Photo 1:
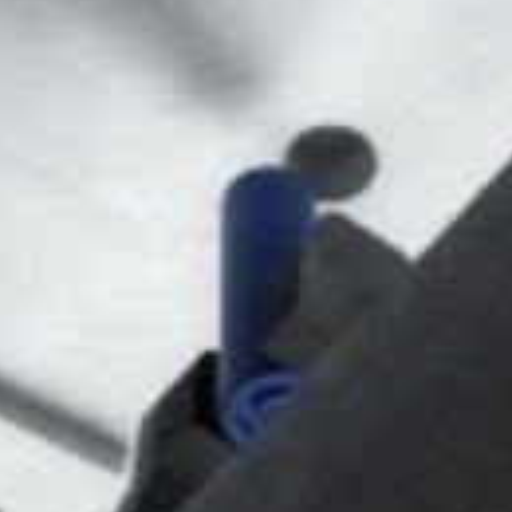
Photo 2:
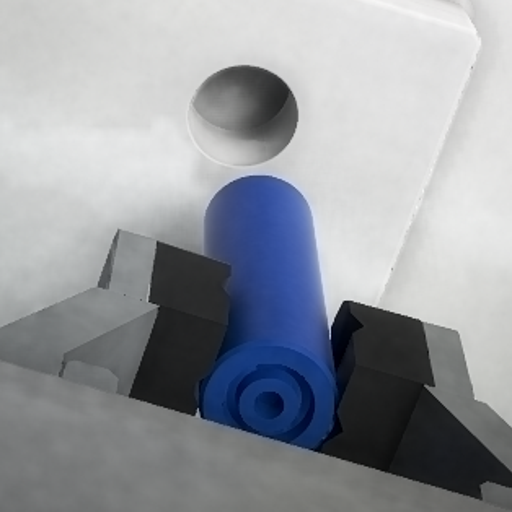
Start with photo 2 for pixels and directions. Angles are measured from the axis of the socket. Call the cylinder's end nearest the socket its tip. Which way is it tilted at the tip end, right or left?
right
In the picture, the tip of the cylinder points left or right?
right
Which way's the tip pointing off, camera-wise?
Away from the camera.
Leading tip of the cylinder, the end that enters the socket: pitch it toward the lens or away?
Toward the lens
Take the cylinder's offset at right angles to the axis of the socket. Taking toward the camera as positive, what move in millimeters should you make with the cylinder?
11 mm
